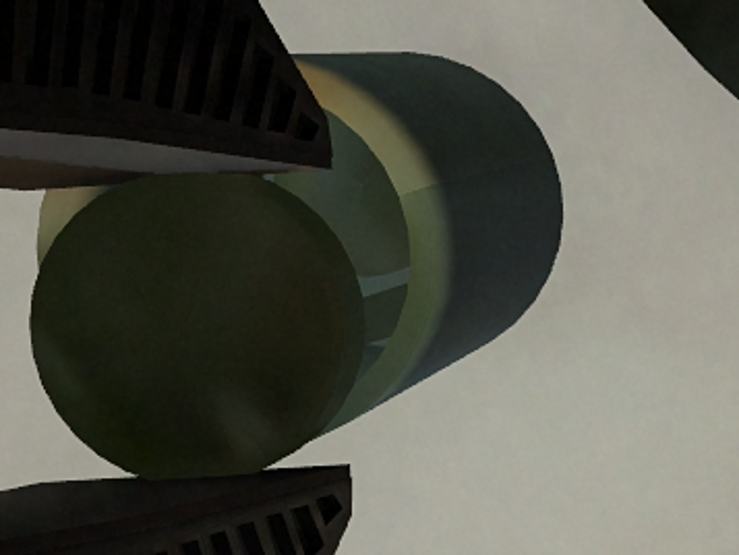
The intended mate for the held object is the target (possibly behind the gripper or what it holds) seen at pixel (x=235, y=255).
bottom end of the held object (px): [214, 320]
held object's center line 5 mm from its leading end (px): [192, 328]
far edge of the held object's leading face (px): [70, 364]
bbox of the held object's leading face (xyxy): [61, 167, 367, 471]
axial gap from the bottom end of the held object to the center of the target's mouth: 25.7 mm
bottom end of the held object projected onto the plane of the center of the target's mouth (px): [302, 289]
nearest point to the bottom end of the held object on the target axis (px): [138, 281]
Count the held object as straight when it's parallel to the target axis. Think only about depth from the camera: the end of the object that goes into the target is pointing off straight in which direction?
Toward the camera
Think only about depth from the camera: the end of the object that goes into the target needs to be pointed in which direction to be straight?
Away from the camera
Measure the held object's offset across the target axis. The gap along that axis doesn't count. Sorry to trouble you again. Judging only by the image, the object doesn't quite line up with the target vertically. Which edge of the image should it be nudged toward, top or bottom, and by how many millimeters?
Top, 5.0 mm
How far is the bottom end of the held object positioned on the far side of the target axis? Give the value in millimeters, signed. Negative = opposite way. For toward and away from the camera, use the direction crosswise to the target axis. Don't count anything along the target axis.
-5.0
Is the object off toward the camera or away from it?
toward
